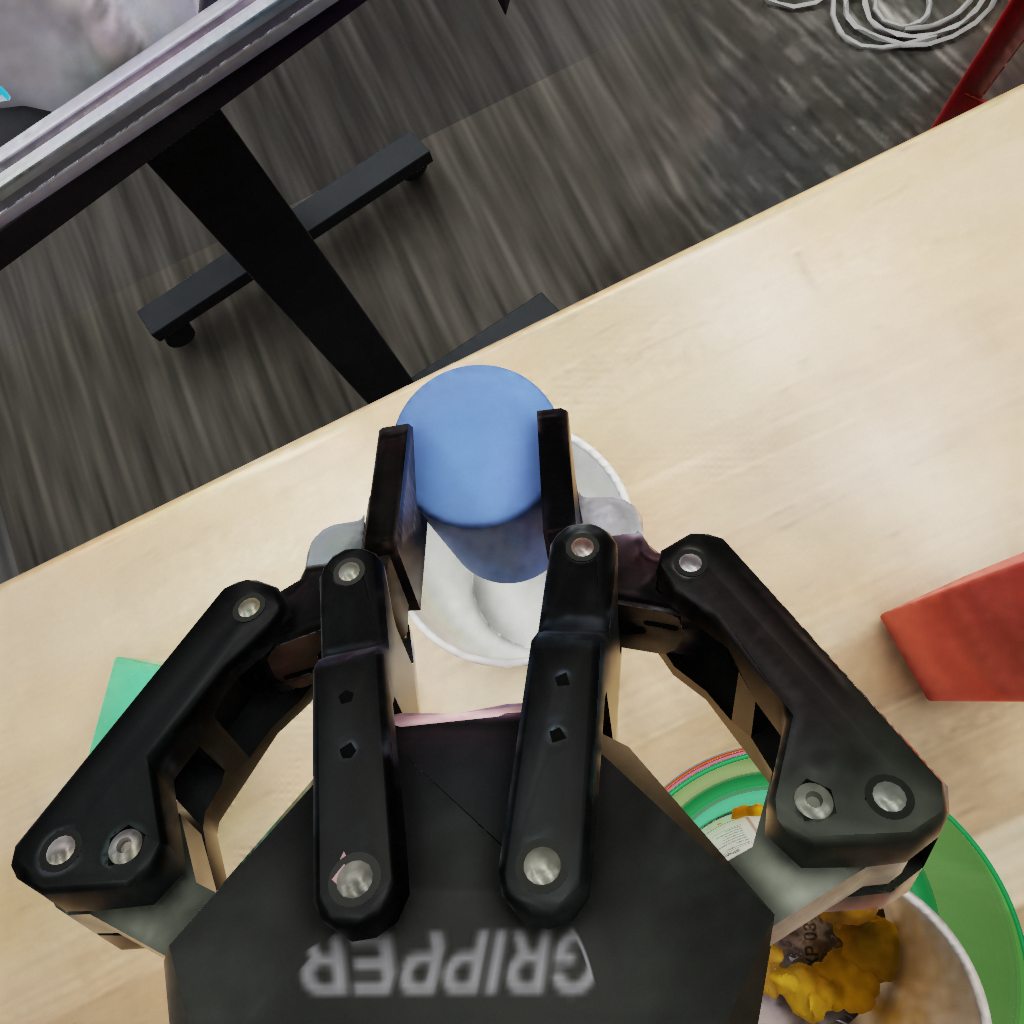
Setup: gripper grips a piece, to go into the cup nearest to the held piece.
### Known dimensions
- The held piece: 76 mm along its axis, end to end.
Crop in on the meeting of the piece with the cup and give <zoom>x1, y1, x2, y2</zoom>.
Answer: <zoom>180, 200, 700, 720</zoom>
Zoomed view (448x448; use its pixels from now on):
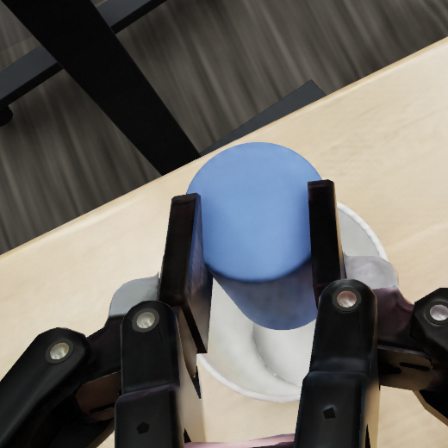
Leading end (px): (283,277)
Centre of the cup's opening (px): (283,292)
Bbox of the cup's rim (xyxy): [185, 195, 386, 395]
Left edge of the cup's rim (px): (184,295)
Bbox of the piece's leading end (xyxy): [230, 226, 337, 330]
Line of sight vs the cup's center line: 14°
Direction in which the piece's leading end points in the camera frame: [0.09, 0.24, 0.97]
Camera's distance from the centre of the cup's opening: 26.6 cm
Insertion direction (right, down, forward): [0.15, 0.22, 0.96]
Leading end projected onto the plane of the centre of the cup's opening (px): (286,281)
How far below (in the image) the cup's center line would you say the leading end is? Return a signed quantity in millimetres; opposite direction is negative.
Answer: -4.1
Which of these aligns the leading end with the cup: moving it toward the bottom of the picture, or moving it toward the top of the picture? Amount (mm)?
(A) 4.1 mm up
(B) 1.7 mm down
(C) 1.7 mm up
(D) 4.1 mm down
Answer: D
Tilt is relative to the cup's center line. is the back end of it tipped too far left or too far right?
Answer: right
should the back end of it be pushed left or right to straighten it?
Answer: left
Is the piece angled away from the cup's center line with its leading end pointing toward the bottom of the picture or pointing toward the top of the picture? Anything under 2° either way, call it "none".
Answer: none
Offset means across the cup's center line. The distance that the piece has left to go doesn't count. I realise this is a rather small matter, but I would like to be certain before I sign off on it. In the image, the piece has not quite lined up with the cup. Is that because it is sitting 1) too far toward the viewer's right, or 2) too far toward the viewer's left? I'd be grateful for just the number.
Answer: 1
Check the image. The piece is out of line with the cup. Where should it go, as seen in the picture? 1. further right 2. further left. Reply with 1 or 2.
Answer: 2
